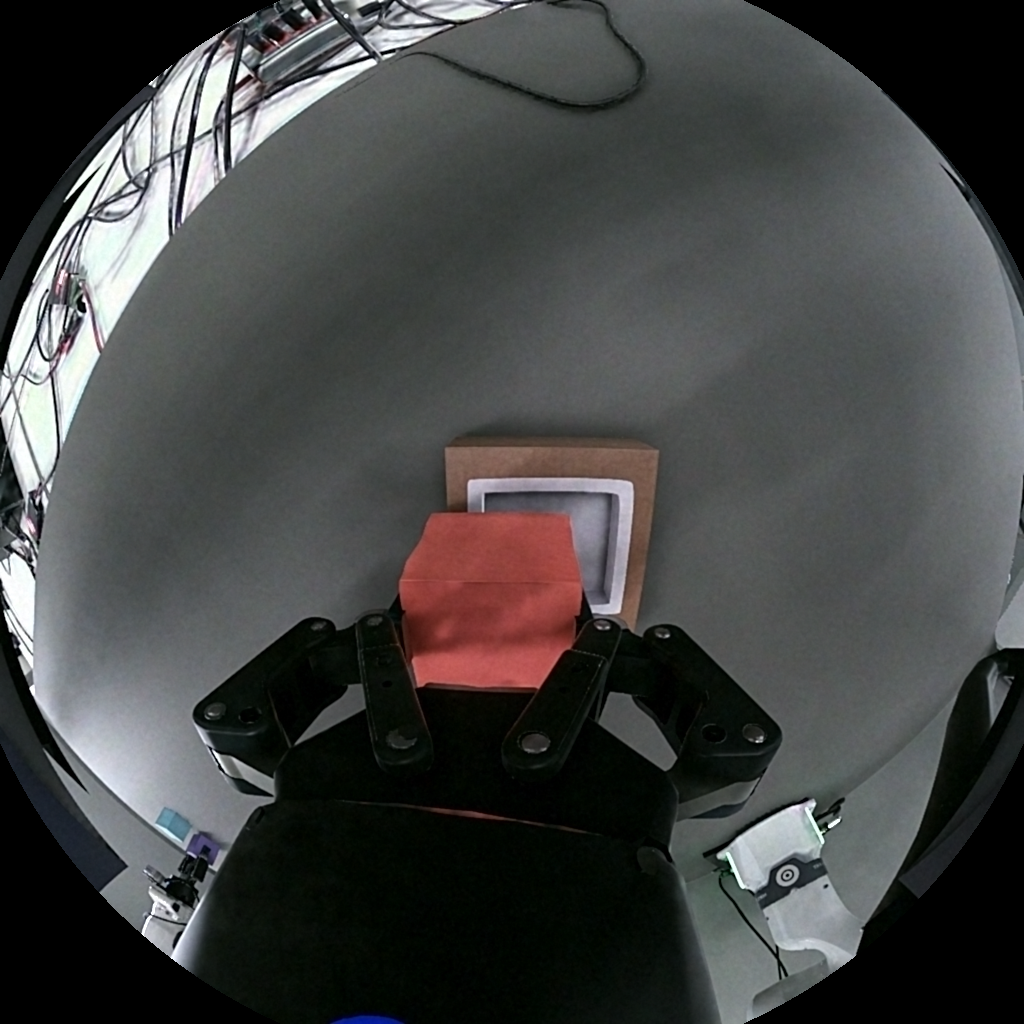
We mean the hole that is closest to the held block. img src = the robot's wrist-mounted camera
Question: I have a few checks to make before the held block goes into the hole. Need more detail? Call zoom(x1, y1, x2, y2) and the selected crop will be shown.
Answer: zoom(330, 380, 750, 800)
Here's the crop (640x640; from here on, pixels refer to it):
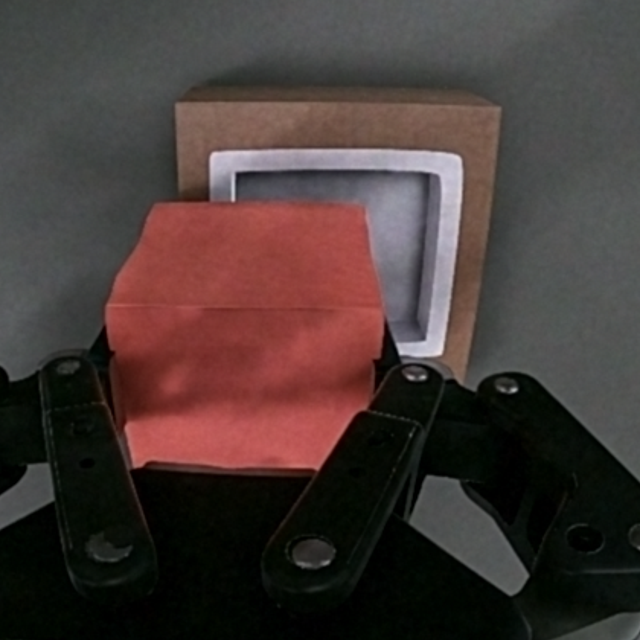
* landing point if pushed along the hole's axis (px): [262, 282]
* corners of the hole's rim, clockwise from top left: [229, 168], [445, 170], [426, 342], [234, 344]
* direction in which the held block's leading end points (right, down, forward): [0.01, -0.36, 0.93]
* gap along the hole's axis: 5.8 mm
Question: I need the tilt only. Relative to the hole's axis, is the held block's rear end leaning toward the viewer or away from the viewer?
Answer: away
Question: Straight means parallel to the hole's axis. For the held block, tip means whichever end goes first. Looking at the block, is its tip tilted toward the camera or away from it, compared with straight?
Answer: toward
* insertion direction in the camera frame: [0.00, -0.32, 0.95]
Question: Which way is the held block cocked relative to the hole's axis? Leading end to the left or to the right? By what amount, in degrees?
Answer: right, 1°
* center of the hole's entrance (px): [336, 262]
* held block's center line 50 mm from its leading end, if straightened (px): [257, 385]
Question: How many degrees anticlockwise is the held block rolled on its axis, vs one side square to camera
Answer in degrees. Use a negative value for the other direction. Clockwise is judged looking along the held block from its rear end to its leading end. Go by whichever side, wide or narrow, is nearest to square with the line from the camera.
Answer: 4
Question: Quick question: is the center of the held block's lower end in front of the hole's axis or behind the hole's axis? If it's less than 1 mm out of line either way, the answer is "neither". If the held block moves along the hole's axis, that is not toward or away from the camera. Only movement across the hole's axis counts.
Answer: behind
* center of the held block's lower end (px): [261, 290]
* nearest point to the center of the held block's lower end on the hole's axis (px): [337, 270]
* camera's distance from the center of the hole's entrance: 18.9 cm
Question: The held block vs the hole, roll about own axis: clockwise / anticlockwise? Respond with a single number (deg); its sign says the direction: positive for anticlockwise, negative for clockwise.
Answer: 0
